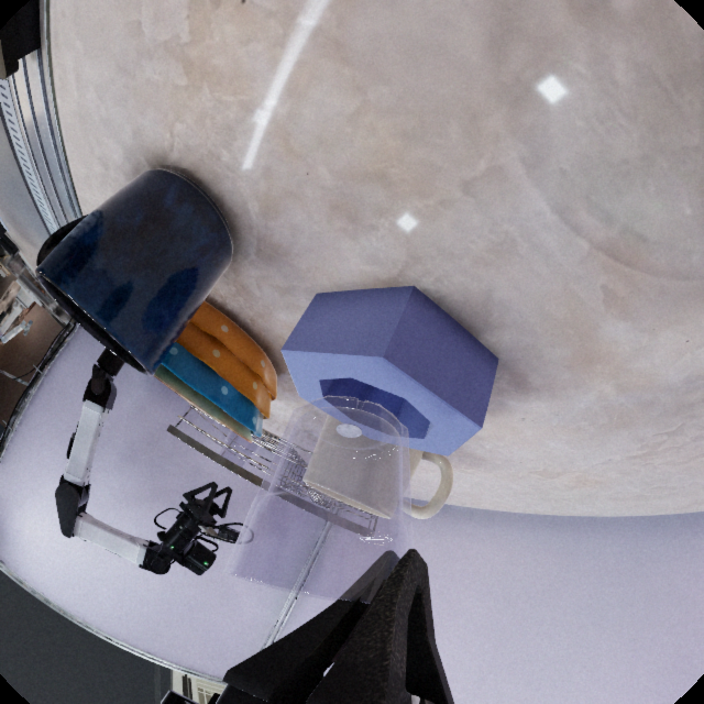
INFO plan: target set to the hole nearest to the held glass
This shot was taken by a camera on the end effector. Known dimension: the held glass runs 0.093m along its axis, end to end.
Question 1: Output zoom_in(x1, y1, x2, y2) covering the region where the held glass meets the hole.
zoom_in(220, 310, 560, 650)
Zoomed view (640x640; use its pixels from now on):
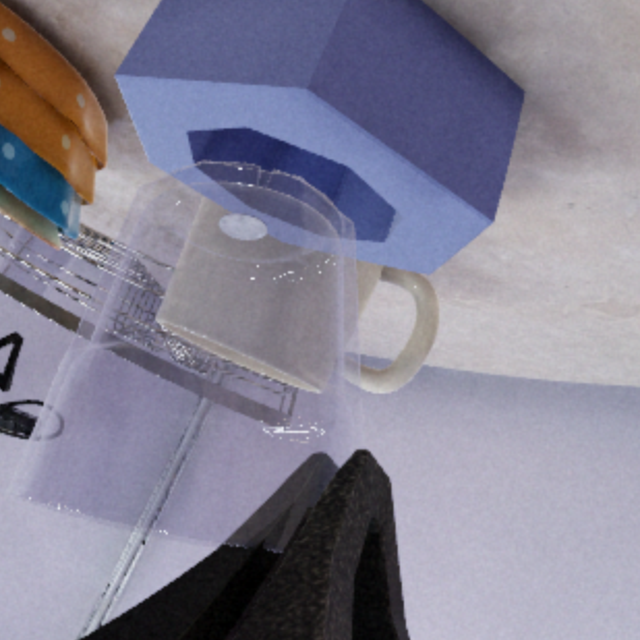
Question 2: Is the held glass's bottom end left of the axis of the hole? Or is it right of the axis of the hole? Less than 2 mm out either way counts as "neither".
Left
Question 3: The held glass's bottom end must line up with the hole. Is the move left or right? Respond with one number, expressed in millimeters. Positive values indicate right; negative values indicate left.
9
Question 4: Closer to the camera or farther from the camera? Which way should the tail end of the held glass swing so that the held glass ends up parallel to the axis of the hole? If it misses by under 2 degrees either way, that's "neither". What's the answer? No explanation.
Farther
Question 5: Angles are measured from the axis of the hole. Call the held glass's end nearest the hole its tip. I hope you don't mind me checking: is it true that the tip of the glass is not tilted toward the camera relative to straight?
Yes
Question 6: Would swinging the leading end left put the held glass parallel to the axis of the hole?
No
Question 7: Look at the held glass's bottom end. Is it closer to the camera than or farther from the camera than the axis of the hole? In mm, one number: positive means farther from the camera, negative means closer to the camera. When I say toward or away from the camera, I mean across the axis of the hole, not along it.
2
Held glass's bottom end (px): (244, 220)
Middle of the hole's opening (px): (290, 190)
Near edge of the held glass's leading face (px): (259, 162)
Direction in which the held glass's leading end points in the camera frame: [0.15, -0.71, 0.69]
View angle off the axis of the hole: 71 degrees
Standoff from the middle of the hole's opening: 14 mm
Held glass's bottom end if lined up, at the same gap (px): (272, 231)
